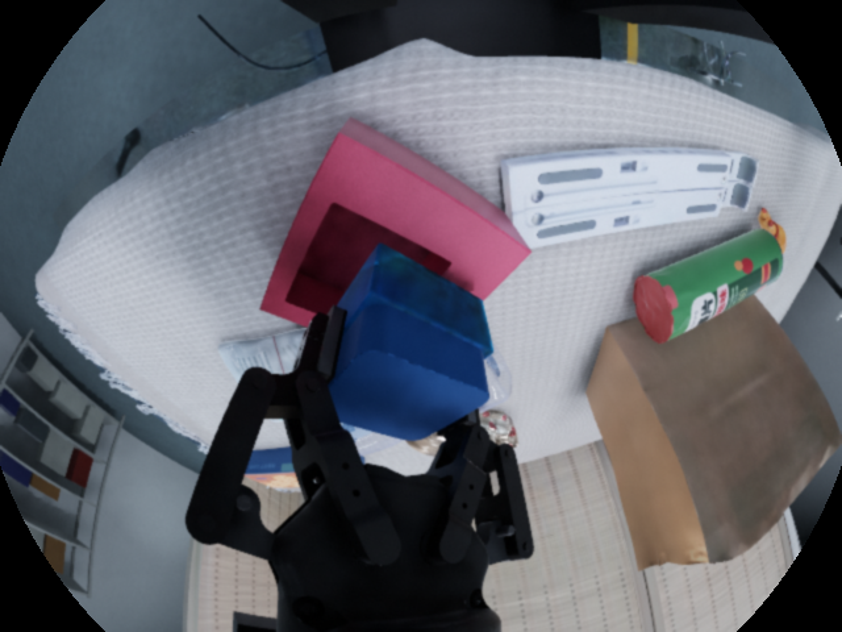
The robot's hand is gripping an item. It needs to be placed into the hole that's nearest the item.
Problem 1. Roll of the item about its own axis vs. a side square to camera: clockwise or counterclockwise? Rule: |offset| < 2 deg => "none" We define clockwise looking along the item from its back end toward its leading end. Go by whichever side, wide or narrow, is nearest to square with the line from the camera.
clockwise

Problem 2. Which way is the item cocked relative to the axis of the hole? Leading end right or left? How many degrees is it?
5 deg right

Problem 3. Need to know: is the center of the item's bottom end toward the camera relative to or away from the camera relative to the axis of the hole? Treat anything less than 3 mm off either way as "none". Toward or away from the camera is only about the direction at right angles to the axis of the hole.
away

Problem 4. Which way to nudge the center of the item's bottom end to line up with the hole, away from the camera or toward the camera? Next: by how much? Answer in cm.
1.60 cm toward

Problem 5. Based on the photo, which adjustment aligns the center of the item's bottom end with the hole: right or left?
left

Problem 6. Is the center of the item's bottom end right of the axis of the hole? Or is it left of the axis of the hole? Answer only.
right

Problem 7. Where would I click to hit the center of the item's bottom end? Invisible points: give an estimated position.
[401, 312]

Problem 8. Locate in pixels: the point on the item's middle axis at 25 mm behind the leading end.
[399, 347]

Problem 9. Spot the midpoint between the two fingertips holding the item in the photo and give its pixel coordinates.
[396, 347]

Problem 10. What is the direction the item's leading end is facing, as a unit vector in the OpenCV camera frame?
[-0.01, -0.71, 0.71]

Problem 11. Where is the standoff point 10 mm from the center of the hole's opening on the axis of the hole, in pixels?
[362, 294]

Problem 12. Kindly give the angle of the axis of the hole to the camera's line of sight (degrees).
39

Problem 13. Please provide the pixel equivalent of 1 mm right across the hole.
1.9

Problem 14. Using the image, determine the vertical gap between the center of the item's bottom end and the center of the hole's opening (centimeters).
0.68

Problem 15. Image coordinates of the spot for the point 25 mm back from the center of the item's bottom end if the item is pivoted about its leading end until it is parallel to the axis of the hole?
[403, 347]

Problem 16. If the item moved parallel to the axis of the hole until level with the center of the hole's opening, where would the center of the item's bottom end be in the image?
[400, 303]

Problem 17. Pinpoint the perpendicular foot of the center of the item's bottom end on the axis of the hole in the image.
[362, 290]
